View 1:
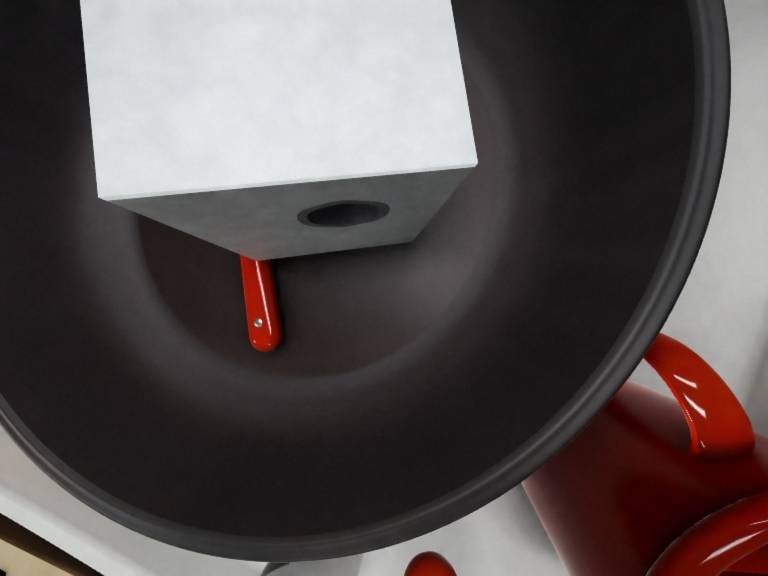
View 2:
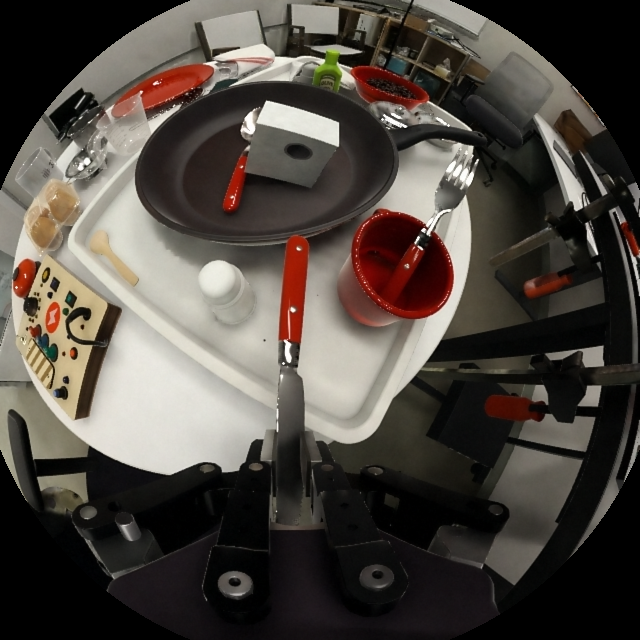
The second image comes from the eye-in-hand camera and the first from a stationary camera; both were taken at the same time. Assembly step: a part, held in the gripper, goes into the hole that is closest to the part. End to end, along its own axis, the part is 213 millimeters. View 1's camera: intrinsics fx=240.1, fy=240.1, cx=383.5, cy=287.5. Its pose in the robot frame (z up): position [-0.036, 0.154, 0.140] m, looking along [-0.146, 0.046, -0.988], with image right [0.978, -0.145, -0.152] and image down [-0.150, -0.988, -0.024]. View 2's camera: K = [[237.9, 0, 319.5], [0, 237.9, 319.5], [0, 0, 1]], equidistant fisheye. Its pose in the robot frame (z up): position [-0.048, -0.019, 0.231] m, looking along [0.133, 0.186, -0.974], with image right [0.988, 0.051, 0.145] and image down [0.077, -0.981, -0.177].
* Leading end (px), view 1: (427, 554)
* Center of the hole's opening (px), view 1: (344, 215)
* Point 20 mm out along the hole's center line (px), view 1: (353, 276)
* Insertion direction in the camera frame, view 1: [-0.14, -0.99, 0.05]
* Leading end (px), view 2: (298, 237)
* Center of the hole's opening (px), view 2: (298, 151)
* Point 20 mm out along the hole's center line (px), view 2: (296, 163)
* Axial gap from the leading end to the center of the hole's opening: 104.9 mm
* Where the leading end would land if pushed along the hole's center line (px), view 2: (308, 152)
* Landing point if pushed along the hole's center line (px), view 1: (376, 209)
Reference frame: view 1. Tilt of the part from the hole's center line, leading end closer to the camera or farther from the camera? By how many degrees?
Farther, 15 deg
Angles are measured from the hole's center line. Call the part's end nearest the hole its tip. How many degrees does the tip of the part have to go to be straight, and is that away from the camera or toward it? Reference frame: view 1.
15°, toward the camera
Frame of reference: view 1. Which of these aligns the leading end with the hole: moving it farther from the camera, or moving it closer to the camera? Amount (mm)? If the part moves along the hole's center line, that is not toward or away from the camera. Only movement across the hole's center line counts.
Farther, 1.8 mm
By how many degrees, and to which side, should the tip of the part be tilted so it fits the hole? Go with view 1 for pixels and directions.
3° to the left
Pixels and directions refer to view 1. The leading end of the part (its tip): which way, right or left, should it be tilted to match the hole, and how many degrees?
Left, 3°
